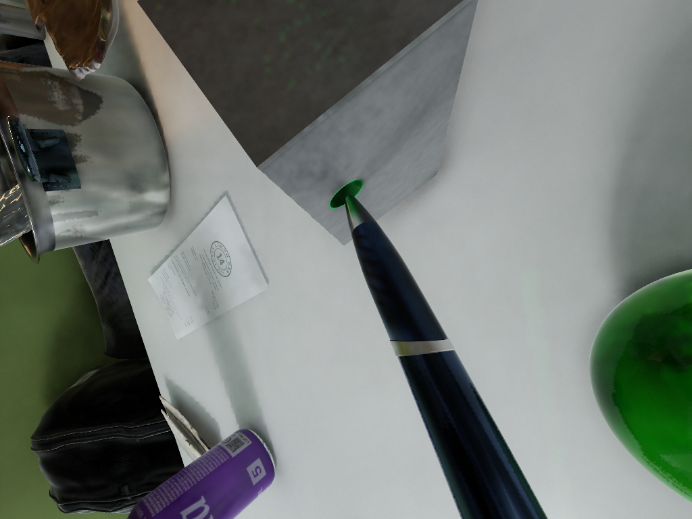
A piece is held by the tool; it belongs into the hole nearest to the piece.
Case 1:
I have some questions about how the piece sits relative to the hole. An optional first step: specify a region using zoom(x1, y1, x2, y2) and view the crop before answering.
zoom(280, 140, 430, 290)
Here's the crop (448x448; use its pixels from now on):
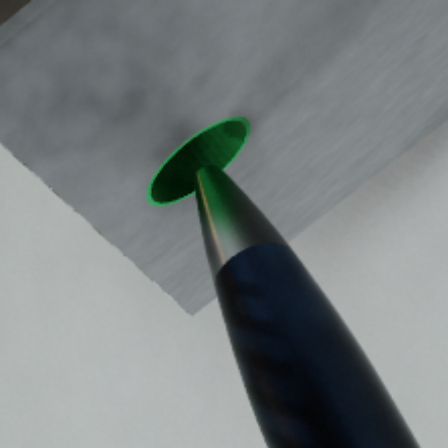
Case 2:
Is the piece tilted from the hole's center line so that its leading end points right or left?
right
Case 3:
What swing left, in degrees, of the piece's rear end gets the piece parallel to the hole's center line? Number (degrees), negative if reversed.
-9
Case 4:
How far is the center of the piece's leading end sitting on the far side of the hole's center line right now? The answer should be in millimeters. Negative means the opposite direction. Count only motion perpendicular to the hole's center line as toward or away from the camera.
+2.3
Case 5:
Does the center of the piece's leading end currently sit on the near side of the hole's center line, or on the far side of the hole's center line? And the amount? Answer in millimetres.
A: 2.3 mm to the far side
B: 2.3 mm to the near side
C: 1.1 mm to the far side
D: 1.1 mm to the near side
A
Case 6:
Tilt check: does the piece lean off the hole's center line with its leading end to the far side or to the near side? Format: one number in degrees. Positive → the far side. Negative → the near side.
+25
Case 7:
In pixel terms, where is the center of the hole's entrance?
[199, 162]
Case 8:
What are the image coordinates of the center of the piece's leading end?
[208, 176]
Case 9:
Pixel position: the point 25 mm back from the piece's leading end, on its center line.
[297, 359]
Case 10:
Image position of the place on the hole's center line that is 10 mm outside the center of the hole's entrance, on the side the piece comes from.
[257, 237]
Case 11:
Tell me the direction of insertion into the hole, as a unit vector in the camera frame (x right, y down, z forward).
[-0.58, -0.78, 0.21]
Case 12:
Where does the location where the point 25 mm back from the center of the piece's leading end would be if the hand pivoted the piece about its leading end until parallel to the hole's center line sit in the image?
[356, 366]
